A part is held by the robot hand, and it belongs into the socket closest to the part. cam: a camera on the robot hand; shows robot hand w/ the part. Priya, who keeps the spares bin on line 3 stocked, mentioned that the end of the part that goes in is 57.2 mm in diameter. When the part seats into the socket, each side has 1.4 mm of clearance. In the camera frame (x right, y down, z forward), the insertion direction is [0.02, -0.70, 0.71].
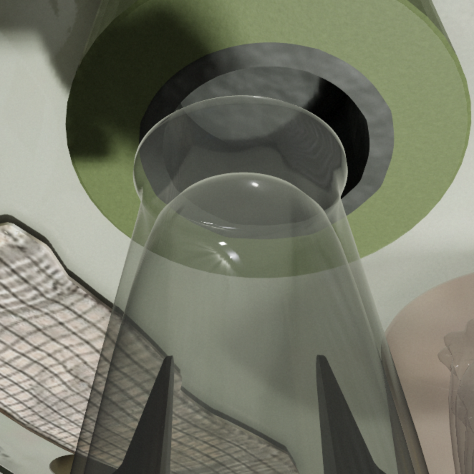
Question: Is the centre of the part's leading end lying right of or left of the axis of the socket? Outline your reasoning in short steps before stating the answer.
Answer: Leading end at [240, 167], socket at [265, 155]
Gap along the axis ≈ 11.4 mm
Pushed straight in, it lands at [240, 141]
Its miss has a component of 25.3 px left
Scale that way ≈ 3.47 px/mm
Offset = 25.3 / 3.47 = 7.3 mm
So: Left

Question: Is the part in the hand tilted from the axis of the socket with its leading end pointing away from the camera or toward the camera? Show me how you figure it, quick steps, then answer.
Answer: If it were straight, the part would be seen about 41° from end-on
It's seen about 49° from end-on
Its tail end leans 49 - 41 = 8° away from the camera, so its leading end points toward the camera
So: Toward

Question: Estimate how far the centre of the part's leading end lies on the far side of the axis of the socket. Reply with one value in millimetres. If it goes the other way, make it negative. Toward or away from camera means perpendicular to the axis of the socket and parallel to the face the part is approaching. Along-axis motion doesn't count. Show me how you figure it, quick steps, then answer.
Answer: Leading end at [240, 167], socket at [265, 155]
Gap along the axis ≈ 11.4 mm
Pushed straight in, it lands at [240, 141]
Its miss has a component of 14.8 px toward the camera
Scale that way ≈ 2.68 px/mm
Offset = 14.8 / 2.68 = 5.5 mm
So: -5.5

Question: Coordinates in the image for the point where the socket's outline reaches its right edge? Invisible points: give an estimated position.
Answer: [370, 154]

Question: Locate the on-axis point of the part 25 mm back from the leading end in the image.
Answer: [241, 244]

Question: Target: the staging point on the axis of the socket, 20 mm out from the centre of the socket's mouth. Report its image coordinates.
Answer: [267, 204]

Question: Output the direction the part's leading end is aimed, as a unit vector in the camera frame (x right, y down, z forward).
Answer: [-0.01, -0.79, 0.61]

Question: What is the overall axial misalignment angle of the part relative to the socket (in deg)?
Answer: 8
